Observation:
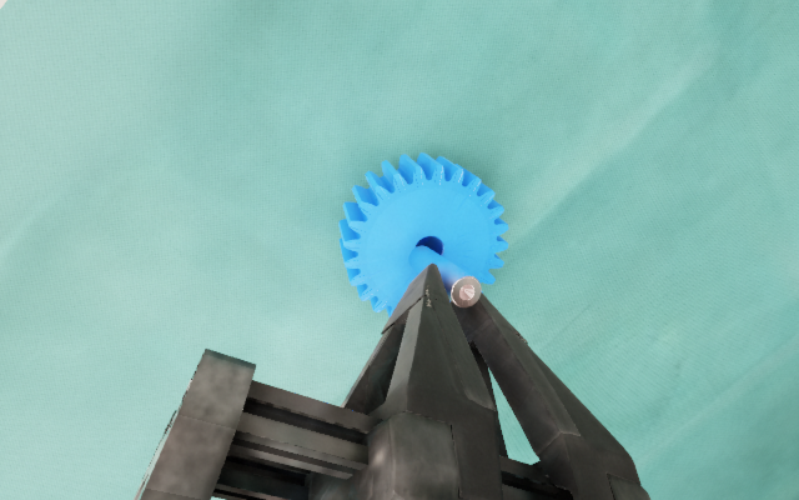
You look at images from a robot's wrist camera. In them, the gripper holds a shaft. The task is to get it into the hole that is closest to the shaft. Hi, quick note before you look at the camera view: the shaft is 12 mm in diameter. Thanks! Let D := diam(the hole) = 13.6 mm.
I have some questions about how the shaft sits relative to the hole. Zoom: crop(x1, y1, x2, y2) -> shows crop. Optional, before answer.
crop(330, 200, 460, 330)
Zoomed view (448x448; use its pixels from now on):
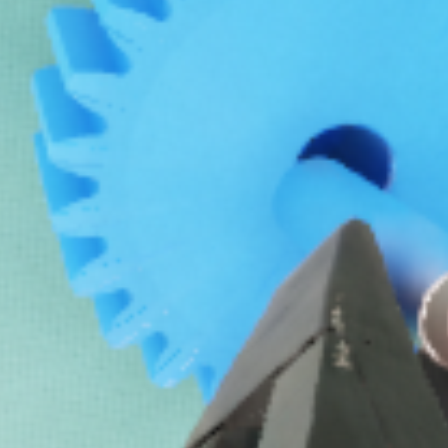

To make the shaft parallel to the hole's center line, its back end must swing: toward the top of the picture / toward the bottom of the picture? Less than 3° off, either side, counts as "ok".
down

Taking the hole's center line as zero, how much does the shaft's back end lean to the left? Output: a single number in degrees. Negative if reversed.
-5
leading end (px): (314, 200)
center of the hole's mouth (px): (344, 173)
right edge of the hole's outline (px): (392, 169)
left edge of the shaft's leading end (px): (271, 205)
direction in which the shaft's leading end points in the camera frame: [-0.28, -0.23, 0.93]
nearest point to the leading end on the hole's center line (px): (356, 191)
